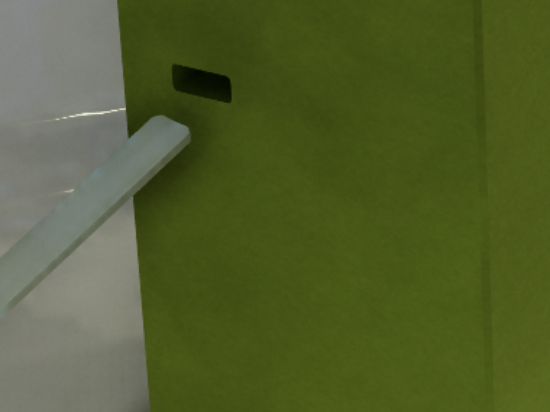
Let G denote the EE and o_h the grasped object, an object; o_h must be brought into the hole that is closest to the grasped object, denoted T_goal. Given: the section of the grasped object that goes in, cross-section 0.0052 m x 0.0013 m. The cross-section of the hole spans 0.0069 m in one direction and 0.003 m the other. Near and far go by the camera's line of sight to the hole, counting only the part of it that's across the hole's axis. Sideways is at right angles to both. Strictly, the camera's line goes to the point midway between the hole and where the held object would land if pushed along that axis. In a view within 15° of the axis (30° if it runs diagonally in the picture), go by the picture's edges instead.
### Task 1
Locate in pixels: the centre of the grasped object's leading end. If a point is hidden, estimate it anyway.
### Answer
[175, 125]
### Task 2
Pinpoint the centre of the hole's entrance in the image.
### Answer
[201, 83]
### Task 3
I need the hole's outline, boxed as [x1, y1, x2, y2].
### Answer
[171, 62, 232, 104]
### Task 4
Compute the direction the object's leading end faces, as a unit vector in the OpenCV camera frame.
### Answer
[0.61, -0.57, 0.55]
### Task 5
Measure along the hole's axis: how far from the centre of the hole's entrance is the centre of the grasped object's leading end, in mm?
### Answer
4.0 mm
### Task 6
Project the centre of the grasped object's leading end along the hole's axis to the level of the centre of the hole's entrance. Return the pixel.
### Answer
[198, 108]
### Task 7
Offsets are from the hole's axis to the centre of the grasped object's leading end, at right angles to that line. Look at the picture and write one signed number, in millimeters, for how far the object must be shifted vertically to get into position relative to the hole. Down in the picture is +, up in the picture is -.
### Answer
-1.8 mm
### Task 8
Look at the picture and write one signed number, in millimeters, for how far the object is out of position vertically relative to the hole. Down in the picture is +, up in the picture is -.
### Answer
+1.8 mm
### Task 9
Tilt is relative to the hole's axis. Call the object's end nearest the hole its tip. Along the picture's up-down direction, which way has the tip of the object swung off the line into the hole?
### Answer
Upward
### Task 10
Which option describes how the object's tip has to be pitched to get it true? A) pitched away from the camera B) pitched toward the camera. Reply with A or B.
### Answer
A
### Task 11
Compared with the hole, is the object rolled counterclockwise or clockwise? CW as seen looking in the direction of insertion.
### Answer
clockwise
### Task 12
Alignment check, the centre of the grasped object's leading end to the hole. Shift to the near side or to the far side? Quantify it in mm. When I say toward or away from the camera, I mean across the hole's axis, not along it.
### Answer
2.4 mm to the near side
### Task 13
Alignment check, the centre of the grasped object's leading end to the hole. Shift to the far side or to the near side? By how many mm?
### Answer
2.4 mm to the near side
